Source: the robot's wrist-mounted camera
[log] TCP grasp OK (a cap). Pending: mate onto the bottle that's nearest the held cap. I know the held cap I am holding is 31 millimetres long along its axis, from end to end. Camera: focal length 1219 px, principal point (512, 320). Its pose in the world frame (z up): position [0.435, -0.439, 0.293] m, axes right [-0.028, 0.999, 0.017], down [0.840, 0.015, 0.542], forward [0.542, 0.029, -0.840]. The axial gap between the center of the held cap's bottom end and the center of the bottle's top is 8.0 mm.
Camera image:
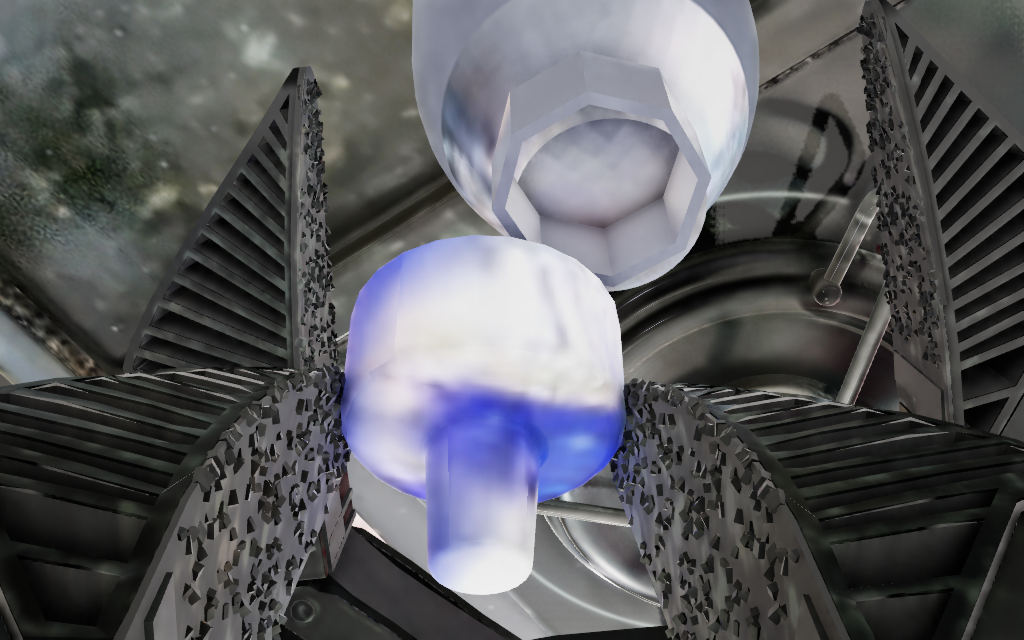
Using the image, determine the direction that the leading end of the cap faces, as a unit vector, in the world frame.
[-0.27, 0.01, -0.96]
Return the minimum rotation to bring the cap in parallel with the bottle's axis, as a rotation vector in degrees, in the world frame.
[-1, -16, 0]
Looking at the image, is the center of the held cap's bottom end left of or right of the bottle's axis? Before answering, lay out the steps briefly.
Leading end at (485, 327), bottle at (601, 194)
Gap along the axis ≈ 8.0 mm
Pushed straight on, it lands at (485, 290)
Its miss has a component of 122.4 px left
Scale that way ≈ 8.7 px/mm
Offset = 122.4 / 8.7 = 14.1 mm
So: left
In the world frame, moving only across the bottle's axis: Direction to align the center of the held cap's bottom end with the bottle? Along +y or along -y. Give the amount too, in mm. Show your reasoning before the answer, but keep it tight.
Move right ≈ 14.1 mm, along [-0.11, 0.99, 0.00]
Move farther from the camera ≈ -11.4 mm, along [0.99, 0.11, 0.00]
y: 14.1 × 0.99 + -11.4 × 0.11 = 12.7 mm
So: +y, 12.7 mm
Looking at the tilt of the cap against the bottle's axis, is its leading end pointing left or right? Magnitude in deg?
right, 2°
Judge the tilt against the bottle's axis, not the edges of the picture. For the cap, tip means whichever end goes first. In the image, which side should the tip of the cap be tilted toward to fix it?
Left
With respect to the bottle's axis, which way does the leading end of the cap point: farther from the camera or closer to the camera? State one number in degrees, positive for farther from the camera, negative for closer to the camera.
-16
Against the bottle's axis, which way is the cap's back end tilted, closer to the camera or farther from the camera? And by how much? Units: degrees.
farther, 16°
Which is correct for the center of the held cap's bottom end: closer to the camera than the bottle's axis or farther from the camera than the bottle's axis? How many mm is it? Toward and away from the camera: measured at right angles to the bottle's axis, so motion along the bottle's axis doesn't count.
farther, 11.4 mm
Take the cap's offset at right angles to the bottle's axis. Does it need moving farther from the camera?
No.
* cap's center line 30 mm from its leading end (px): (480, 562)
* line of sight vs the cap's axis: 49°
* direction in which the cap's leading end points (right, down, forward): [0.00, -0.75, 0.66]
